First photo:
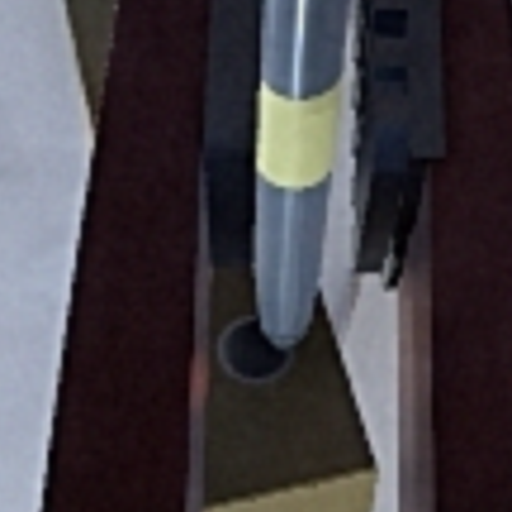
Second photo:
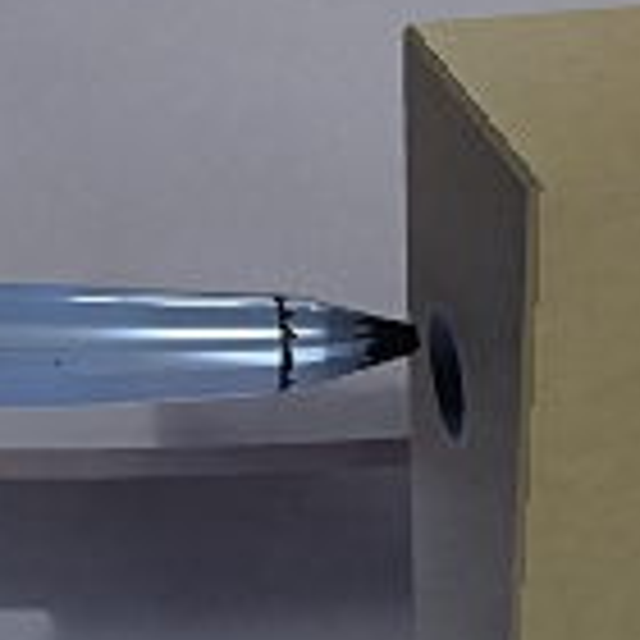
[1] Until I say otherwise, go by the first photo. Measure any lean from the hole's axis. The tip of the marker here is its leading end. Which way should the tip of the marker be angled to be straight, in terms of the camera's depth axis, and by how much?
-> Toward the camera, 7°

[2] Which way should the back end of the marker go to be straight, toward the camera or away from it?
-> Away from the camera, by 7°.

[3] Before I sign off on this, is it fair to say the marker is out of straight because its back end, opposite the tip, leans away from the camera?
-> No

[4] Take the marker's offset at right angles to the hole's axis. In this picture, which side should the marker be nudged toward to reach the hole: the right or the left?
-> It should be nudged toward the left.
